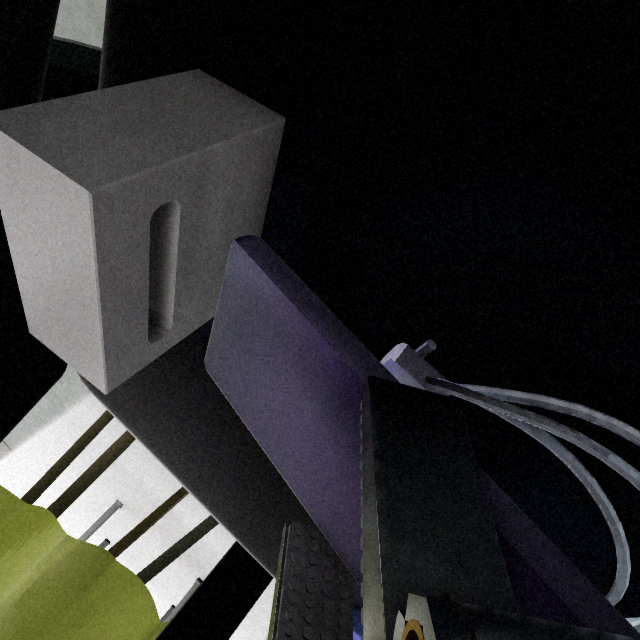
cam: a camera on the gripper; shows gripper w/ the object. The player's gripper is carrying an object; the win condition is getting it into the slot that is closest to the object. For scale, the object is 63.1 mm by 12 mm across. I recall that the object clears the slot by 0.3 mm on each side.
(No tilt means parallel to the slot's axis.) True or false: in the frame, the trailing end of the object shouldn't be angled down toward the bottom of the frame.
True
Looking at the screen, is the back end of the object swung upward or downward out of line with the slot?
downward
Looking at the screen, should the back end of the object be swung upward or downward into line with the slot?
upward
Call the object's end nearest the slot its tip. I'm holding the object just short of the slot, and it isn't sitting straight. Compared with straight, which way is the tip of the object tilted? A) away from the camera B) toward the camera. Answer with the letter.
A
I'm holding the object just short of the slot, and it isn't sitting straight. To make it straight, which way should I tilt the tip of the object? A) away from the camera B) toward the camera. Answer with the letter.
B
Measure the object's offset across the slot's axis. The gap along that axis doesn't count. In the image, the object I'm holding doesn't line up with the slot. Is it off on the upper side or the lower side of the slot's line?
upper
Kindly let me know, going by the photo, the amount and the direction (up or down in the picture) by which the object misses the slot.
Up, 6 mm
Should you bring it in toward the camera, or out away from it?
In toward the camera
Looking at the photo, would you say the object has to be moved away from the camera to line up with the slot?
No
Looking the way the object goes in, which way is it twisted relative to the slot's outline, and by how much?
Clockwise, 5°
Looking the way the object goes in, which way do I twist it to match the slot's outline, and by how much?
Counterclockwise, 5°
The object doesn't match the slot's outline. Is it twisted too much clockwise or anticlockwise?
clockwise
